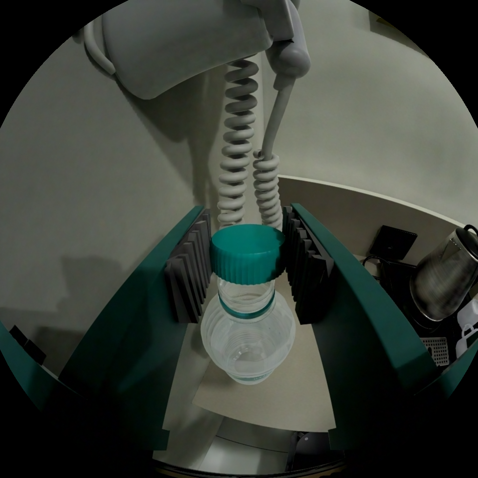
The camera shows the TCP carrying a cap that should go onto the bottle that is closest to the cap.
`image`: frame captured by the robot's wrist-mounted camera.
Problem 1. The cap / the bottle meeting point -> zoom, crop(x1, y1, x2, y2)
crop(180, 220, 300, 340)
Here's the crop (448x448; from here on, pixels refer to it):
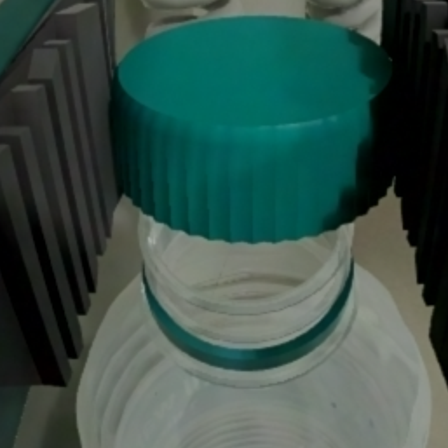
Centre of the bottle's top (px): (245,216)
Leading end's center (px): (256,157)
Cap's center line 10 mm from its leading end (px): (255,77)
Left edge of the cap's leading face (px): (118,159)
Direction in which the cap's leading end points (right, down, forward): [0.04, 0.91, 0.41]
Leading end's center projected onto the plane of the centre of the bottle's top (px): (258,218)

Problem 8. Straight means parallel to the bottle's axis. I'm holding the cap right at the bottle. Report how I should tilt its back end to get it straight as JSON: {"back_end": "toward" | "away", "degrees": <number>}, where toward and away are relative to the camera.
{"back_end": "toward", "degrees": 18}

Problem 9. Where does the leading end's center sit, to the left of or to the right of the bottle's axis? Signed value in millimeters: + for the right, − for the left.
1.6

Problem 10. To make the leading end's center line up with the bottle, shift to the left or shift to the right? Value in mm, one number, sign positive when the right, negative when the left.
-1.6
